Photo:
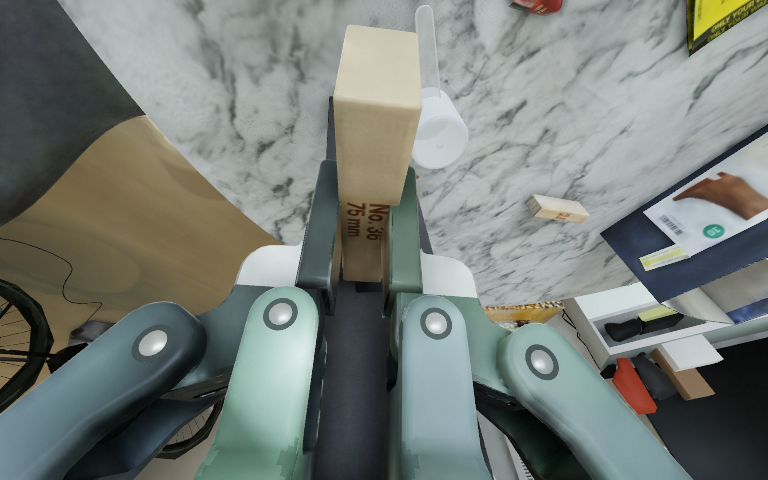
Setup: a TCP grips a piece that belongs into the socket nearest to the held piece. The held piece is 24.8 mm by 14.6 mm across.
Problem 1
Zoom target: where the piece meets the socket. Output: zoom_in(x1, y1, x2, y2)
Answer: zoom_in(120, 0, 530, 410)
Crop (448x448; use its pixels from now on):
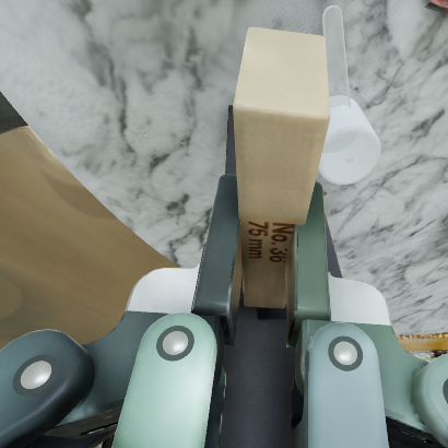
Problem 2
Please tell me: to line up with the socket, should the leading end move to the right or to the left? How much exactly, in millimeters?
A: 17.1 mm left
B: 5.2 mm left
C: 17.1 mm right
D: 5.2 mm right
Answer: D
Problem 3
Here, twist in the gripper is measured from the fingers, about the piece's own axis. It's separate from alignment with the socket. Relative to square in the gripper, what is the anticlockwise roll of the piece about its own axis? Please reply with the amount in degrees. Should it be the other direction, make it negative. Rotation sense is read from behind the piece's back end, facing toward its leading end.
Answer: 0
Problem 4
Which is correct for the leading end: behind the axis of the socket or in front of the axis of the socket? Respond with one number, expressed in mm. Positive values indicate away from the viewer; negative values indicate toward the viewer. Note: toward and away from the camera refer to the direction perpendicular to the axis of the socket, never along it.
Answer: -0.6
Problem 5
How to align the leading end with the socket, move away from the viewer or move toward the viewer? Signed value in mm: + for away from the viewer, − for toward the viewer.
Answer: 0.6
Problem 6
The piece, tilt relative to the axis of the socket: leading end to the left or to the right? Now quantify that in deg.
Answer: 1 degree left
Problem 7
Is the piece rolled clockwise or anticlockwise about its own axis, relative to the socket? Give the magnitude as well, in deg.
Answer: 6 degrees clockwise
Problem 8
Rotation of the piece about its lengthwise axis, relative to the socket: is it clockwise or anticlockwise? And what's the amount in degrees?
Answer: 6 degrees clockwise
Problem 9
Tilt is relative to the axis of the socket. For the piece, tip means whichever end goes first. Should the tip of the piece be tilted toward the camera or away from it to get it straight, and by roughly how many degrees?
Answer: Toward the camera, 10°
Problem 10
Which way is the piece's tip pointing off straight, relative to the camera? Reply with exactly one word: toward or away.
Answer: away
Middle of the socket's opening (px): (279, 286)
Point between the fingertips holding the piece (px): (272, 205)
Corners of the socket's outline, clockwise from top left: (254, 259), (297, 259), (307, 317), (257, 319)
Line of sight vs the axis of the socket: 36 degrees
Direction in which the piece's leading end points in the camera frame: [-0.10, 0.51, 0.85]
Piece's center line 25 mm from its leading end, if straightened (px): (270, 227)
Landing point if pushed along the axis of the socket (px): (265, 286)
